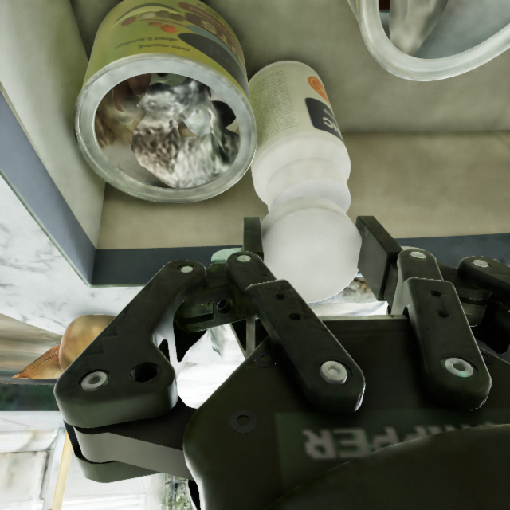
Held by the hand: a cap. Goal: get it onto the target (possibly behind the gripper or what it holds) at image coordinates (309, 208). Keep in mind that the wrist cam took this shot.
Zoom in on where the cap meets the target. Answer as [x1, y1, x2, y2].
[190, 120, 410, 340]
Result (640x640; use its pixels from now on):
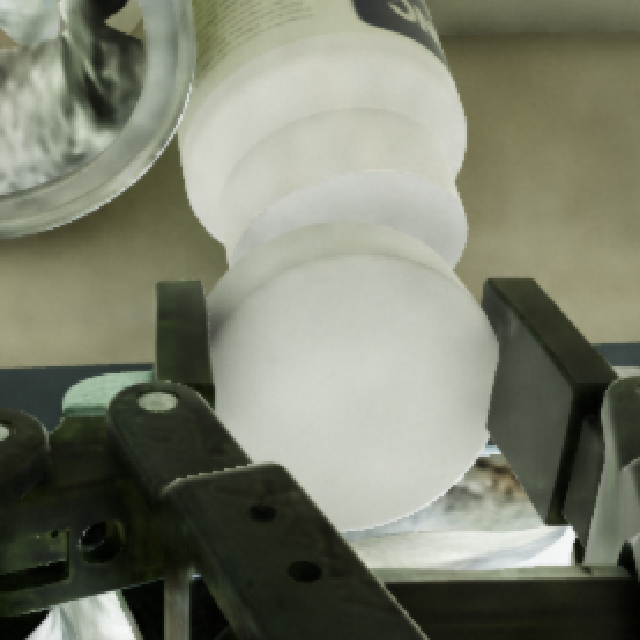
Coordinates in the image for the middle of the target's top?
(348, 257)
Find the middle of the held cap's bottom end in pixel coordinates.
(332, 359)
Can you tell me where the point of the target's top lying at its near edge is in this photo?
(331, 175)
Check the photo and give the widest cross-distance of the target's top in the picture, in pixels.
245 px
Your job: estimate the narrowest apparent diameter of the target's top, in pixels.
151 px
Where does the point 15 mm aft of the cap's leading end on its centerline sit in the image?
(348, 402)
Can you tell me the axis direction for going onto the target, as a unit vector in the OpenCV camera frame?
[-0.11, -0.83, 0.55]
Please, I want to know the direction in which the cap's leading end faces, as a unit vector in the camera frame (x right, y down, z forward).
[-0.05, -0.45, 0.89]
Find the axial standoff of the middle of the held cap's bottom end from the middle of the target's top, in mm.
19.6 mm
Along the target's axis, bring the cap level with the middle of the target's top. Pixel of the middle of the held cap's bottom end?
(311, 267)
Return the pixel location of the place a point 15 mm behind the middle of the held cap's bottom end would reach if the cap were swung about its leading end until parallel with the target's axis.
(349, 438)
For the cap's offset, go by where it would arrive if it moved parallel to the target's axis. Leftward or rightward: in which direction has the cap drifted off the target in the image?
Leftward
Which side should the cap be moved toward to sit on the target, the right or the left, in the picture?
right
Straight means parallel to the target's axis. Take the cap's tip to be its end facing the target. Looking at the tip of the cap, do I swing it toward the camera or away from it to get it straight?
Toward
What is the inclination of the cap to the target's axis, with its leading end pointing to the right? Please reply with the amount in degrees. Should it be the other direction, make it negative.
-4
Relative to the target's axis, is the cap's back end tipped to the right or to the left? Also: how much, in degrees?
Right, 4 deg
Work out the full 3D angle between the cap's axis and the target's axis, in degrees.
29 deg
